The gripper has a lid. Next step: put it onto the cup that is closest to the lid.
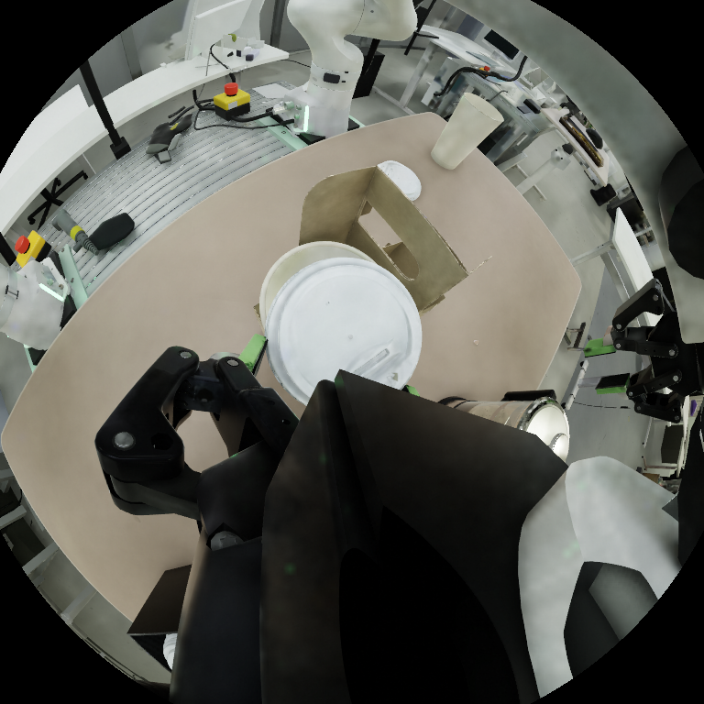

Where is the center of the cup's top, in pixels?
x=331, y=301

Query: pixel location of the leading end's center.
x=346, y=336

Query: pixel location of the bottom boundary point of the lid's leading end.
x=342, y=415

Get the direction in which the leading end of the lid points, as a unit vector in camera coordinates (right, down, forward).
[-0.23, -0.06, 0.97]

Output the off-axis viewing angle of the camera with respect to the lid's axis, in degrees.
12

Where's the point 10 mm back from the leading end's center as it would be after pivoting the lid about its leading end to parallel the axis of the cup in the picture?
x=350, y=332

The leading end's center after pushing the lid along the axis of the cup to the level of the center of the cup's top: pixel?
x=342, y=339

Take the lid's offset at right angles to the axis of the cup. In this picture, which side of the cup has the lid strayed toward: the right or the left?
It has strayed toward the right.

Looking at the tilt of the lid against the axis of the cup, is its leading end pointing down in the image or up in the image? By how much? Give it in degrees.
12 degrees up

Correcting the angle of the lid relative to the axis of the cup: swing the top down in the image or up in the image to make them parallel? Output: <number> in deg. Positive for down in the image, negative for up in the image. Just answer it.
-12

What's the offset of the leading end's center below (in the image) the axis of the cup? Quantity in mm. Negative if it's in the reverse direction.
24

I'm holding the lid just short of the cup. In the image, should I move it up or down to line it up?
up
